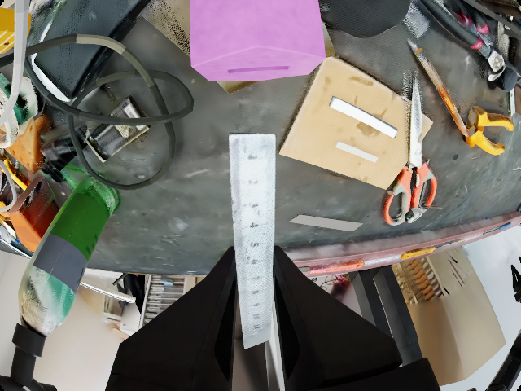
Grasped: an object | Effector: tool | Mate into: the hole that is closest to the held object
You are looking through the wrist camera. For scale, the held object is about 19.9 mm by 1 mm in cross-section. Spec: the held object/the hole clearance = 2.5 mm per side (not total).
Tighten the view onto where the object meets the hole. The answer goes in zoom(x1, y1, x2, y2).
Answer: zoom(120, 0, 370, 250)
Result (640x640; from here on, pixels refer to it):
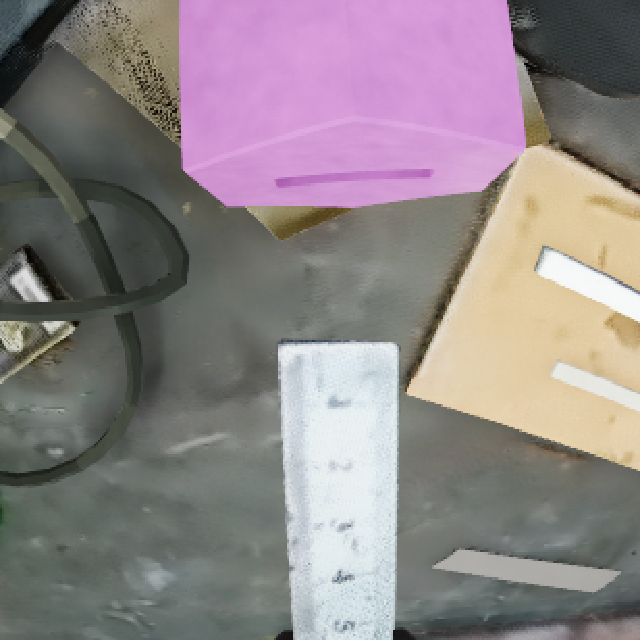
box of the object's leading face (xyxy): [279, 336, 398, 338]

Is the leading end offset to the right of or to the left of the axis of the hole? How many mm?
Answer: left, 4.0 mm
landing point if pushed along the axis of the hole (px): (329, 178)
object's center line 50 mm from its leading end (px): (344, 621)
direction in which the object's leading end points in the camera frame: [0.00, -0.95, -0.31]
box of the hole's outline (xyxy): [272, 168, 436, 187]

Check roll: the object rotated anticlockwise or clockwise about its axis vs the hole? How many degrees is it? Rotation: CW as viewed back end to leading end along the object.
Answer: clockwise, 16 degrees
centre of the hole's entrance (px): (354, 176)

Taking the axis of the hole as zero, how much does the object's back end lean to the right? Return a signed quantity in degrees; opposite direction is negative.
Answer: -4

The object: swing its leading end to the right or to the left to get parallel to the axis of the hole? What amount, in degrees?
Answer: left, 4 degrees
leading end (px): (340, 336)
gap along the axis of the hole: 25.6 mm
